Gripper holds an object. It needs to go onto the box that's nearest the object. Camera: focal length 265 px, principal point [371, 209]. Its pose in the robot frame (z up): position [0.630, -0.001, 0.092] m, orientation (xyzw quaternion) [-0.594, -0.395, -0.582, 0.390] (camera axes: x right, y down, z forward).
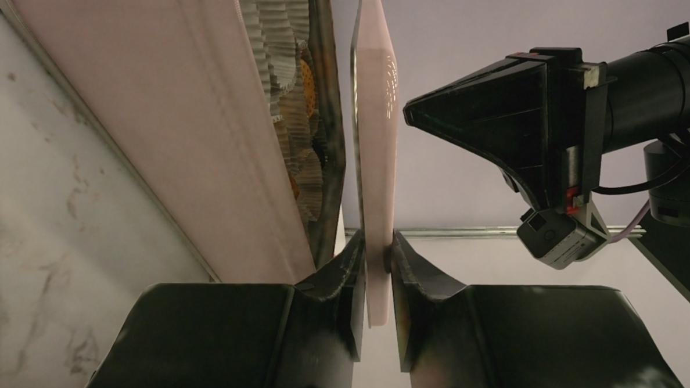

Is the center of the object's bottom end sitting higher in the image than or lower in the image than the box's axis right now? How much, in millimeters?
26.8 mm lower

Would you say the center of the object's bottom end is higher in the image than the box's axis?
No

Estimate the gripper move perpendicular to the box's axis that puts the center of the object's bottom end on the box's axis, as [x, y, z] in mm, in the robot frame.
[-27.8, -4.6, 0.0]

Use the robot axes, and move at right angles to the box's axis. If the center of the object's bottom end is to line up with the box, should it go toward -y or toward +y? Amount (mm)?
Unclear from this view: somewhere between 13.0 mm -y and 3.0 mm +y. A closer look or another angle would help.

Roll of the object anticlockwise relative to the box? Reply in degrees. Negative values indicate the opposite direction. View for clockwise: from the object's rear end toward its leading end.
1

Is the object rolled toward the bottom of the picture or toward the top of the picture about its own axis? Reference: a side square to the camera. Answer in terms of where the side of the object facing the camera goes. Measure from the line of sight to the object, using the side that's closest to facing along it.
Down

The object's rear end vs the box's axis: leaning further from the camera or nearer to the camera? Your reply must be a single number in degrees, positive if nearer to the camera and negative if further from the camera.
-1

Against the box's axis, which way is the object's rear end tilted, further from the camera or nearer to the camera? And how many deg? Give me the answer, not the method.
1° further

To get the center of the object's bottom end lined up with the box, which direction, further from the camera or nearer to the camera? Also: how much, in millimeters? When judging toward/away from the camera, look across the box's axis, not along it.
Unclear from this view: probably between 12.0 mm nearer and 3.0 mm further. A closer look or another angle would help.

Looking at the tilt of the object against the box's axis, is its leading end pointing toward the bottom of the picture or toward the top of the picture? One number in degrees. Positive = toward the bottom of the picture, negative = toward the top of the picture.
1

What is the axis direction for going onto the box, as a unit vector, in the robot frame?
[0.00, 0.00, -1.00]
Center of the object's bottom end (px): [364, 162]
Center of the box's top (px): [326, 123]
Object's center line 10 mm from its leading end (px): [378, 161]
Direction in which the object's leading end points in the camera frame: [-1.00, 0.02, 0.01]
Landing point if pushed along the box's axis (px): [330, 162]
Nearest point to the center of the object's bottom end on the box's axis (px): [363, 123]
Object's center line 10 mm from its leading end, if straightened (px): [378, 162]
